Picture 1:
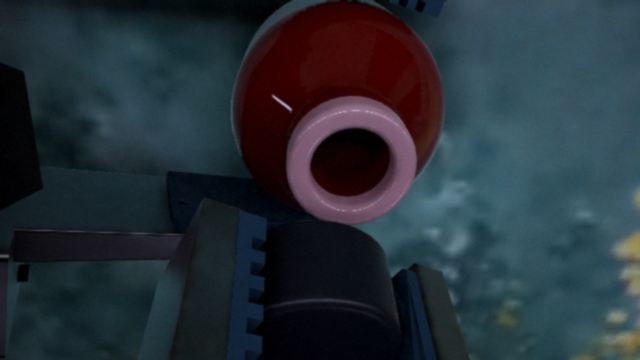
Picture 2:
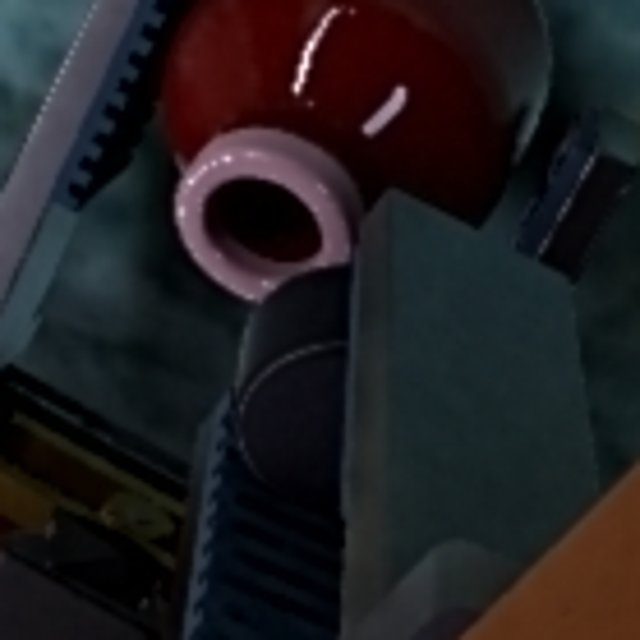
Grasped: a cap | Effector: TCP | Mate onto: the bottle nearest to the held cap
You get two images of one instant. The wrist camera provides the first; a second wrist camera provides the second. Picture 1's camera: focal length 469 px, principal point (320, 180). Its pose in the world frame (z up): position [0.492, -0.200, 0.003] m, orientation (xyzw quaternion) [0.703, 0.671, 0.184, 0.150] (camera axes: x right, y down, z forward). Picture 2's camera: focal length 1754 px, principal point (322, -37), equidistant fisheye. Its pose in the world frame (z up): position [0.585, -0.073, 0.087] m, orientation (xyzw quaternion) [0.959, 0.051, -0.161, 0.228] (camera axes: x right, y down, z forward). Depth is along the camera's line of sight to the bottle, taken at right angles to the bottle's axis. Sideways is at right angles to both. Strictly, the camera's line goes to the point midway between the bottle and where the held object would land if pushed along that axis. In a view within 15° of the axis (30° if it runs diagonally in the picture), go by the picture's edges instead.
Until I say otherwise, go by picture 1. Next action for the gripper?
Swing the cap's tail end 14 degrees nearer to the camera, pivoting on its leading end. Move the cap 0.0093 m to the right and 0.0137 m nearer to the camera. Then guide it straight on.
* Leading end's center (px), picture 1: (309, 273)
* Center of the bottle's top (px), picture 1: (351, 170)
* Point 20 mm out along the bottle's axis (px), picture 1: (370, 240)
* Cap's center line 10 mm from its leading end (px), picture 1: (312, 328)
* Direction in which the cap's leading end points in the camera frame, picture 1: [-0.07, -0.67, 0.74]
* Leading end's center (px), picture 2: (357, 353)
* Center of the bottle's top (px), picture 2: (260, 233)
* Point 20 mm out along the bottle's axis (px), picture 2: (193, 335)
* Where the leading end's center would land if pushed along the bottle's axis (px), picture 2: (378, 315)
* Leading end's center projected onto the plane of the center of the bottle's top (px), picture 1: (307, 246)
